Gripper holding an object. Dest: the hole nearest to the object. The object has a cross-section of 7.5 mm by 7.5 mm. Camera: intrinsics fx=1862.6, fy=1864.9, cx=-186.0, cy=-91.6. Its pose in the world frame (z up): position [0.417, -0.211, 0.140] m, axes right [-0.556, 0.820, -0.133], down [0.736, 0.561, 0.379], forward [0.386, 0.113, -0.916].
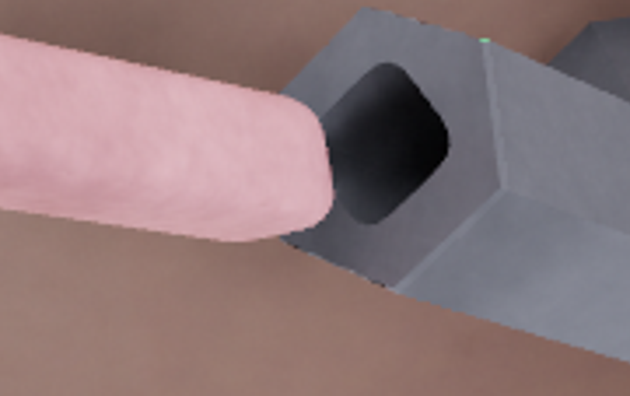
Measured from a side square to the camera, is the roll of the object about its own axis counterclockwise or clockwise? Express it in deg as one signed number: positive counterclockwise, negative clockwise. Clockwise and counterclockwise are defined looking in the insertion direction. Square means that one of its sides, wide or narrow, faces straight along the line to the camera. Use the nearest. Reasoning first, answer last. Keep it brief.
Across its leading end, its midline runs from [280, 116] to [299, 235]
Square to the camera, that would run from [299, 115] to [280, 235]
So it's rolled about 21° counterclockwise
Answer: +21
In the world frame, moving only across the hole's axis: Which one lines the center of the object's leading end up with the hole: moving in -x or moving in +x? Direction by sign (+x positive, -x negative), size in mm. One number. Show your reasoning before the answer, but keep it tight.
Move down in the image ≈ -3.5 mm, along [0.87, 0.25, 0.43]
Move away from the camera ≈ -0.3 mm, along [0.50, -0.44, -0.75]
x: -3.5 × 0.87 + -0.3 × 0.5 = -3.2 mm
Answer: -3.2
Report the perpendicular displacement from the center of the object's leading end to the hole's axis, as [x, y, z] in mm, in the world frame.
[-3.2, -0.7, -1.3]
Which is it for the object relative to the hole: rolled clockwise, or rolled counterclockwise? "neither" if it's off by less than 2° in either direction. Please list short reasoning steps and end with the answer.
Across its leading end, its midline runs from [280, 116] to [299, 235]
Matched to the hole, that would run from [257, 131] to [323, 221]
So it's rolled about 29° clockwise
Answer: clockwise
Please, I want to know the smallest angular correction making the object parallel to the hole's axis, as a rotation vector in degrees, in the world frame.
[7, -1, -1]
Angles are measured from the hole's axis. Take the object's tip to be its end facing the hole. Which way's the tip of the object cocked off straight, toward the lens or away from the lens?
Away
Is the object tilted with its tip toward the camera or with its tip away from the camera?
It's tilted 5° with its tip away from the camera.
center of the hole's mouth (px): [377, 142]
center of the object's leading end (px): [289, 175]
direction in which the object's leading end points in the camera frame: [0.75, 0.20, 0.63]
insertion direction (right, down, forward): [0.78, 0.29, 0.56]
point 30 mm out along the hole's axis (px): [13, 8]
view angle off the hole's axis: 38°
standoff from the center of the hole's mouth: 6.0 mm
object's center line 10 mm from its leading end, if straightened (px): [173, 135]
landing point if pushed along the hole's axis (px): [354, 197]
